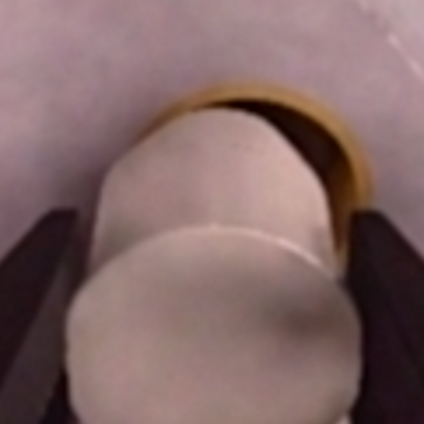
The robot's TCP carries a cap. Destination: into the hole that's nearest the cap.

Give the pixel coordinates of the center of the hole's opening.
(245, 200)

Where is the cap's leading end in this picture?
(213, 211)

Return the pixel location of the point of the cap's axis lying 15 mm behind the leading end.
(212, 290)

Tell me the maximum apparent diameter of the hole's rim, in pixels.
226

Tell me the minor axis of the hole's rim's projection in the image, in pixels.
197

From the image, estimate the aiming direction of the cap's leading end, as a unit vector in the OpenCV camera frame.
[-0.02, -0.36, 0.93]

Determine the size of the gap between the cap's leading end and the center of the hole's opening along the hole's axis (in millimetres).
2.3

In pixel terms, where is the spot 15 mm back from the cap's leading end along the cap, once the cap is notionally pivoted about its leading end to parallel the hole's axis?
(213, 292)

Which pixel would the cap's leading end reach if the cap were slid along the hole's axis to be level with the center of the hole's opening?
(213, 200)

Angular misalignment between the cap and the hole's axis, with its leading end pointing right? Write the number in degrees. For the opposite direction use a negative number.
0.4

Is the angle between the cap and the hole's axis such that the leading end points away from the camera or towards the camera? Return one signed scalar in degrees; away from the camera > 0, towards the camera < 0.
1.0
